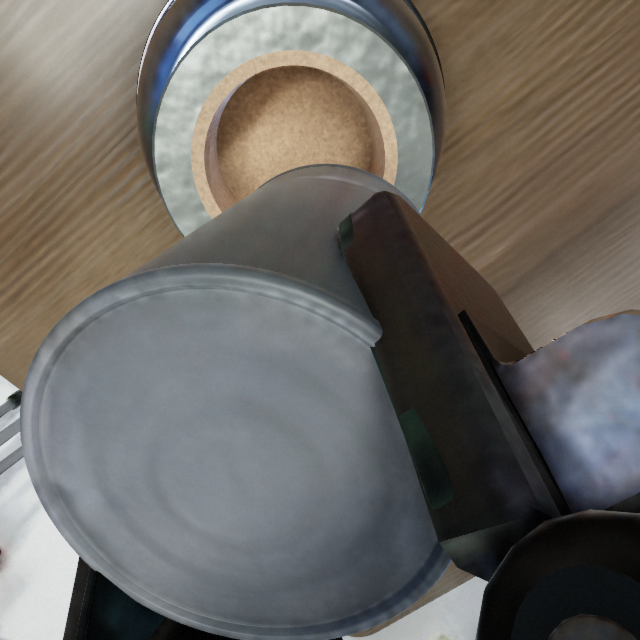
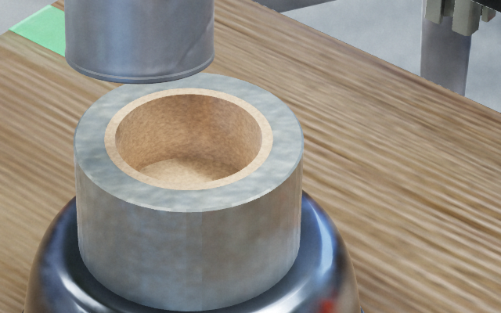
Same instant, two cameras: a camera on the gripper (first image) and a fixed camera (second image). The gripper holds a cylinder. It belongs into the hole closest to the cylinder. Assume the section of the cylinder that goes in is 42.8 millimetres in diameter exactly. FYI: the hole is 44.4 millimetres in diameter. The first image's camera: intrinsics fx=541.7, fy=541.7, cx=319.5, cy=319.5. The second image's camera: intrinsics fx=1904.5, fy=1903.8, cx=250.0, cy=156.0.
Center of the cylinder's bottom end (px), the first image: x=328, y=273
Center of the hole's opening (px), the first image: x=295, y=164
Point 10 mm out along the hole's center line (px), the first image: x=296, y=172
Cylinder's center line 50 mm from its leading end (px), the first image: x=266, y=409
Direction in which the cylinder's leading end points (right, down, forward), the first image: [0.16, -0.39, 0.91]
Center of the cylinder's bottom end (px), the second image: x=139, y=55
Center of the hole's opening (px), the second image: x=188, y=137
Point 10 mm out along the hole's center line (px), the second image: x=188, y=110
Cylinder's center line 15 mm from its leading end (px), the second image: x=139, y=6
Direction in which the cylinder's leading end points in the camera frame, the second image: [-0.01, 0.90, 0.43]
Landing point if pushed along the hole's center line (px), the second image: x=142, y=154
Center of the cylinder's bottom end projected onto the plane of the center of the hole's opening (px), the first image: x=319, y=224
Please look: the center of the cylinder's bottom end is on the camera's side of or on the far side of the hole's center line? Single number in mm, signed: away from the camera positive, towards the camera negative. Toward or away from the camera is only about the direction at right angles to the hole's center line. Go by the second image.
-8
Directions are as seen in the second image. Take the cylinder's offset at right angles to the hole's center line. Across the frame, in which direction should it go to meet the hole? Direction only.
right
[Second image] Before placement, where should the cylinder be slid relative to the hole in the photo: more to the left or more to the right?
It should be slid more to the right.
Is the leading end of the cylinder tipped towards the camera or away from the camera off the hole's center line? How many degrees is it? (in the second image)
Towards, 12°
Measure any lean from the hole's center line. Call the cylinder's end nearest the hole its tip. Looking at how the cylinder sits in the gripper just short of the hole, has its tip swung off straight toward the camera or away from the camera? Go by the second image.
Its tip has swung 12° toward the camera.
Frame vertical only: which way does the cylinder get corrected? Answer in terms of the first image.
Toward the top
